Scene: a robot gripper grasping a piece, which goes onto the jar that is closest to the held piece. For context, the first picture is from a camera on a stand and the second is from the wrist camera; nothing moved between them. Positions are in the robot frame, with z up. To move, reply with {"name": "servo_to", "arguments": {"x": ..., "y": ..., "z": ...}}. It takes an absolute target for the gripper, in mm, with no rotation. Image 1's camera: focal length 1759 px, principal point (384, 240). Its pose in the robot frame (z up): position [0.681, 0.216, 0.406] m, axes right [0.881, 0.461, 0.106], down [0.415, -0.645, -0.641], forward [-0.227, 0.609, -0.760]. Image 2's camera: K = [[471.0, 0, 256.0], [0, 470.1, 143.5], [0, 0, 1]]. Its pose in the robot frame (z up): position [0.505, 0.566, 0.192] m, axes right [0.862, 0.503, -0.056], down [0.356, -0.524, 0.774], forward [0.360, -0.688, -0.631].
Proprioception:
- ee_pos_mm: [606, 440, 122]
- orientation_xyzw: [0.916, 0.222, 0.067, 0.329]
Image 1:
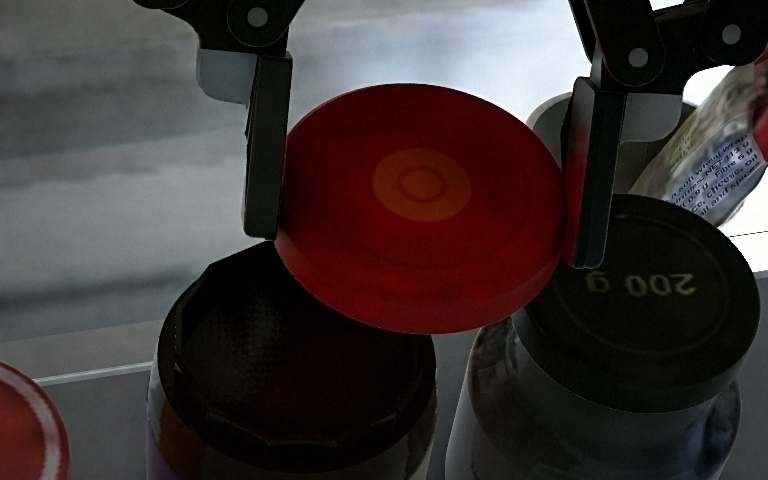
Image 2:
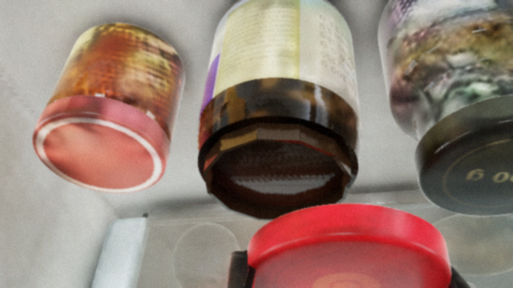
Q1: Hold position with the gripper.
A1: {"name": "servo_to", "arguments": {"x": 606, "y": 440, "z": 122}}
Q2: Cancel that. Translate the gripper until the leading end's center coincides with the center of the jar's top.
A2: {"name": "servo_to", "arguments": {"x": 590, "y": 421, "z": 90}}
